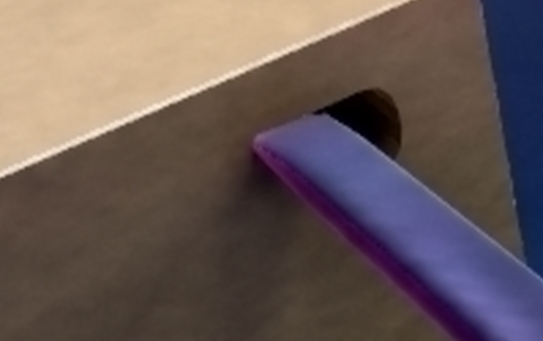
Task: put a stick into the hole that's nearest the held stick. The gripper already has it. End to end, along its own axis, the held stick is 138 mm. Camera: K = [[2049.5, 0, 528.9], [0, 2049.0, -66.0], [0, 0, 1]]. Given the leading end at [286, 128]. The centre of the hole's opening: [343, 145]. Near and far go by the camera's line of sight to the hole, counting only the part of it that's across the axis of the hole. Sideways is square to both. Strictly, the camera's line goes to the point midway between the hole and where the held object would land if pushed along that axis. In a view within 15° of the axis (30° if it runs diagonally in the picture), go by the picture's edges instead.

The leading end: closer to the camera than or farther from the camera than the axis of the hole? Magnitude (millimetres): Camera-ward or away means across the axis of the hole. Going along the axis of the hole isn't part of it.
6.7 mm closer
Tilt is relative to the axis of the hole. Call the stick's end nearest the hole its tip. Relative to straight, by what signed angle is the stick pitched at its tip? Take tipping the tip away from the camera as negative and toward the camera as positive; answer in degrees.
-10.9°
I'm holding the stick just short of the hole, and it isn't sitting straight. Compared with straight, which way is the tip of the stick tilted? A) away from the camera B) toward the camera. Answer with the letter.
A
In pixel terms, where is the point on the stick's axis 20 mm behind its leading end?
[366, 196]
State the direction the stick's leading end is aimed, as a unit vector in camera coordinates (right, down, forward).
[-0.43, -0.20, 0.88]
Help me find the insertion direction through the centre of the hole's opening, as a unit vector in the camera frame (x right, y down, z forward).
[-0.55, -0.31, 0.78]
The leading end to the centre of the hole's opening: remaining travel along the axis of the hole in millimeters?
0.5 mm
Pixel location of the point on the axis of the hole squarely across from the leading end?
[346, 147]
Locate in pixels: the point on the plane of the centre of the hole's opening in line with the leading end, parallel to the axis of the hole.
[283, 126]
